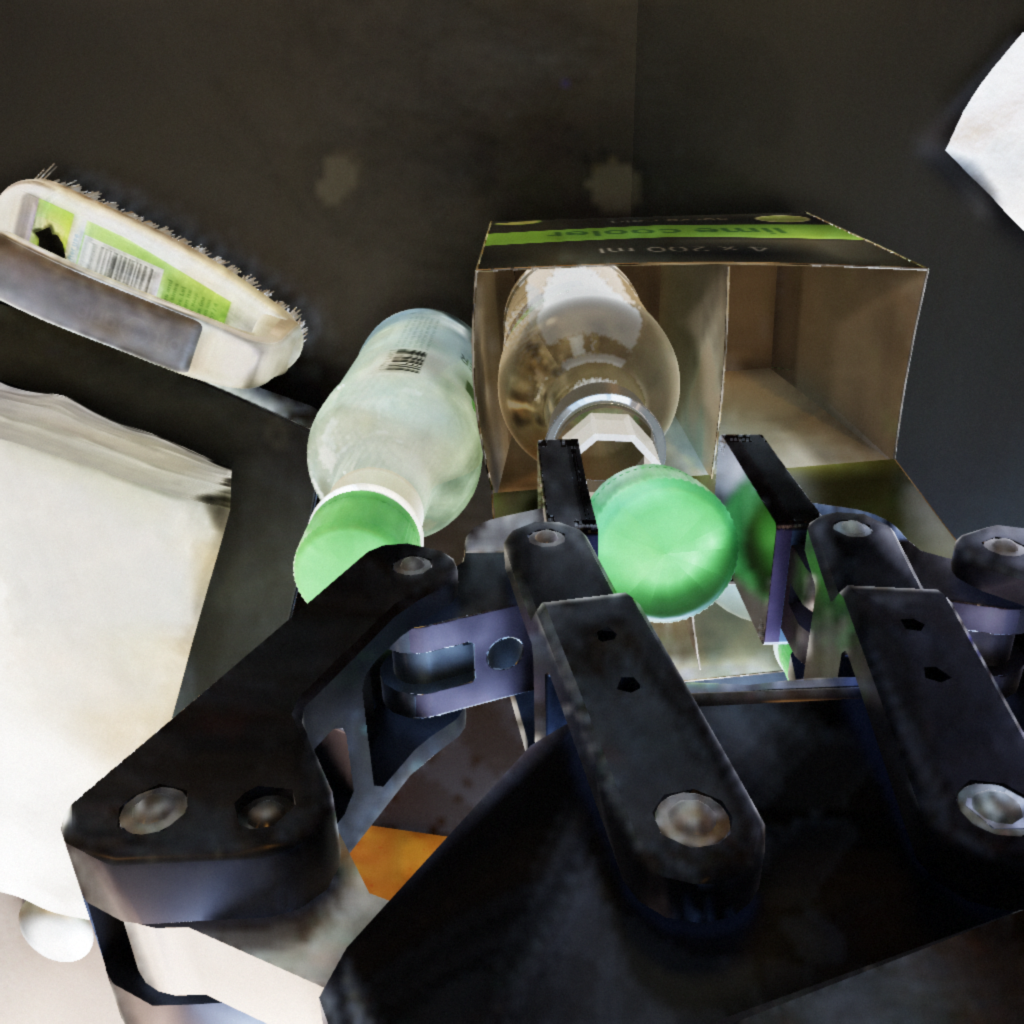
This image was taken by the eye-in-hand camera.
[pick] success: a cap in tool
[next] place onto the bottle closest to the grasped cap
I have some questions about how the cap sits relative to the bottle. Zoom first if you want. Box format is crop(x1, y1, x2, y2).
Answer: crop(560, 270, 860, 570)
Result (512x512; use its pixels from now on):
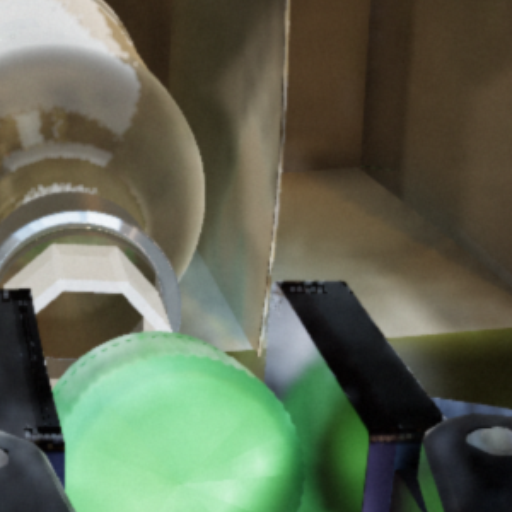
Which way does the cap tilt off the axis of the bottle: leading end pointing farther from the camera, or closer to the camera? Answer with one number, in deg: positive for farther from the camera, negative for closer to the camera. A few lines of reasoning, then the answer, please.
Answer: If it were straight, the cap would be seen about 26° from end-on
It's seen about 15° from end-on
Its tail end leans 26 - 15 = 11° closer to the camera, so its leading end points farther from the camera
Final answer: +11
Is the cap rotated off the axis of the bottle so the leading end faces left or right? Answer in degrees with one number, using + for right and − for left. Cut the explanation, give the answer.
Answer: -5
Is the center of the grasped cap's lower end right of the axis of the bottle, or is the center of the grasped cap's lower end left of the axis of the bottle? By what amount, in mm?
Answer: 4.4 mm right
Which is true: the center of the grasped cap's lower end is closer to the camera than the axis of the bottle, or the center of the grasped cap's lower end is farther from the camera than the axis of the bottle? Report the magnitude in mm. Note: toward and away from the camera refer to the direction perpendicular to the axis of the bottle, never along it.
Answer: 5.3 mm farther
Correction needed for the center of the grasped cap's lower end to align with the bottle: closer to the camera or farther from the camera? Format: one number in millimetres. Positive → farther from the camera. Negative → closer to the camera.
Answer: -5.3
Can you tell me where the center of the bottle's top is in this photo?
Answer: [87, 358]
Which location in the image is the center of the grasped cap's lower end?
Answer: [152, 447]
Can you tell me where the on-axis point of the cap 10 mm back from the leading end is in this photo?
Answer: [168, 468]
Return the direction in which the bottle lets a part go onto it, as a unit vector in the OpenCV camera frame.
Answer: [0.01, -0.40, 0.92]
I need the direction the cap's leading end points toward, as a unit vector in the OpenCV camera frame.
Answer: [-0.02, -0.19, 0.98]
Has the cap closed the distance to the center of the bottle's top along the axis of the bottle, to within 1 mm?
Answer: no
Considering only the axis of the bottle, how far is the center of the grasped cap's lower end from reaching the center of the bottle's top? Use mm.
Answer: 16.7 mm
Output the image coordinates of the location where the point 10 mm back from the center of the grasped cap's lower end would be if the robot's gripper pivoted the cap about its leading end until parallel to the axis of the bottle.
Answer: [164, 488]
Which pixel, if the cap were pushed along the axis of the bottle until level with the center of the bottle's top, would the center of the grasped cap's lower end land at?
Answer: [134, 388]
